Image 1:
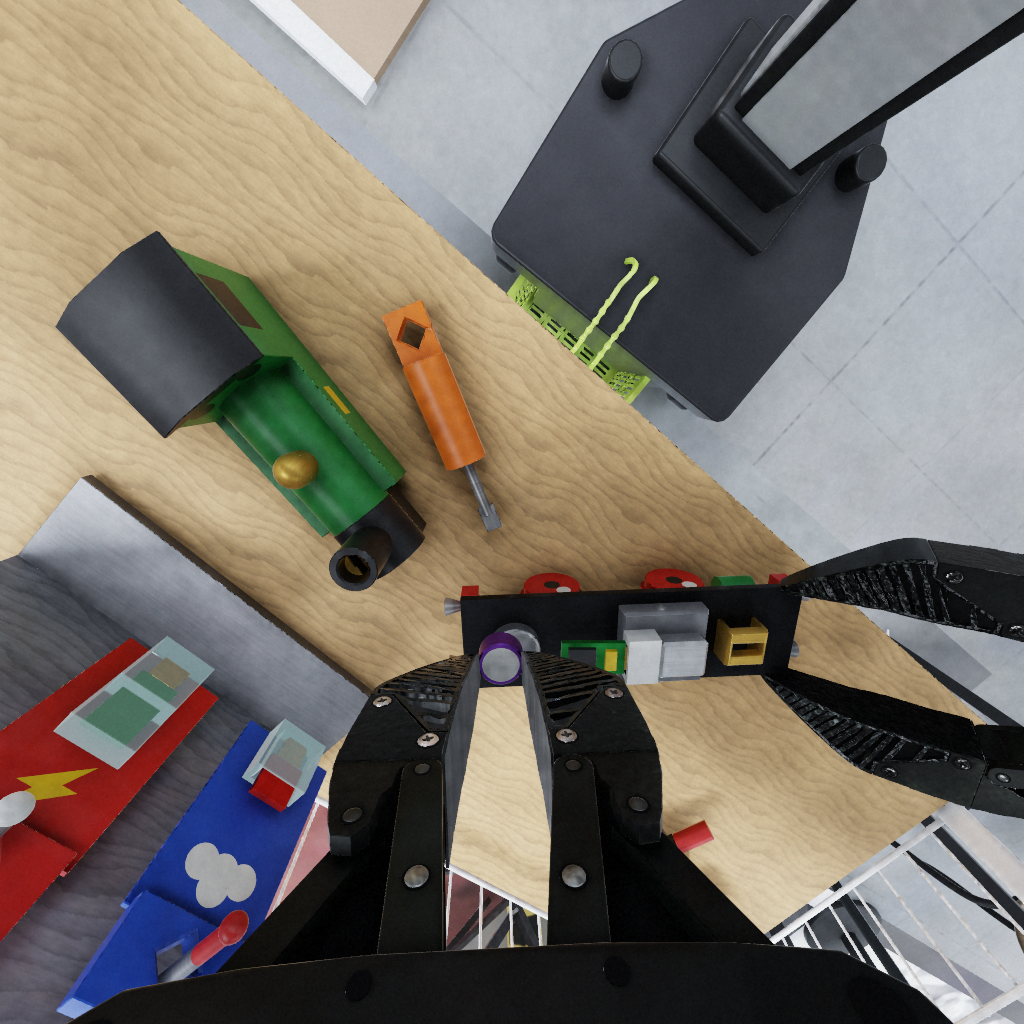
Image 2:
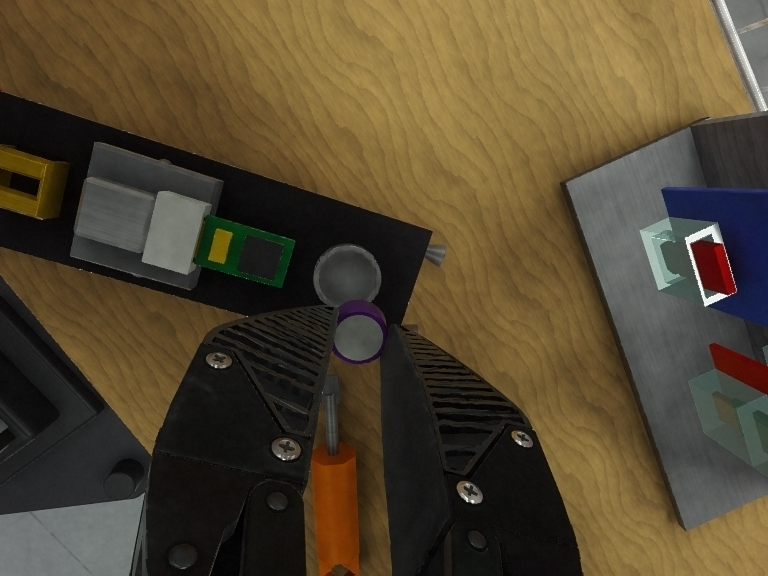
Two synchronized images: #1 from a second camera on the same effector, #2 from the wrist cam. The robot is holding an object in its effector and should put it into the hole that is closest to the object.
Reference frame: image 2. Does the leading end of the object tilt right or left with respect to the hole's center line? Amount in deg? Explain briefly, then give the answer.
Leading end at x=357, y=326
10 mm back along its center line: x=358, y=338
If it were straight, that would be at x=359, y=335
The difference has a component of 0.7 px left
At about 3.36 px/mm, that's 0.7 / 3.36 = 0.2 mm
Its rear end leans asin(0.2 / 10) = 1° that way, so its leading end points right
=> 1° right
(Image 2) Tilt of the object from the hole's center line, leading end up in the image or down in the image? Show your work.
Leading end at x=357, y=326
10 mm back along its center line: x=358, y=338
If it were straight, that would be at x=359, y=335
The difference has a component of 2.8 px down in the image
At about 3.22 px/mm, that's 2.8 / 3.22 = 0.9 mm
Its rear end leans asin(0.9 / 10) = 5° that way, so its leading end points up in the image
=> up
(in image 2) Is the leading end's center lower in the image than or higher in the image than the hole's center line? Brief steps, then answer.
Leading end at x=357, y=326, hole at x=347, y=279
Gap along the axis ≈ 14.6 mm
Pushed straight in, it lands at x=355, y=314
Its miss has a component of 35.2 px down in the image
Scale that way ≈ 2.86 px/mm
Offset = 35.2 / 2.86 = 12.3 mm
=> lower
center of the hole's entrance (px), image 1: x=515, y=651
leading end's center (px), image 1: x=500, y=651
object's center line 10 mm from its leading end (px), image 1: x=500, y=665
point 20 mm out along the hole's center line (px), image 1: x=517, y=681
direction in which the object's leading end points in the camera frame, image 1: [-0.03, -0.22, 0.98]
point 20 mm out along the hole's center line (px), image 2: x=349, y=291
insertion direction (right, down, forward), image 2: [-0.10, -0.21, 0.97]
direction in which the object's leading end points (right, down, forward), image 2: [-0.08, -0.29, 0.95]
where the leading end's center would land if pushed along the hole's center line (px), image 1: x=500, y=631
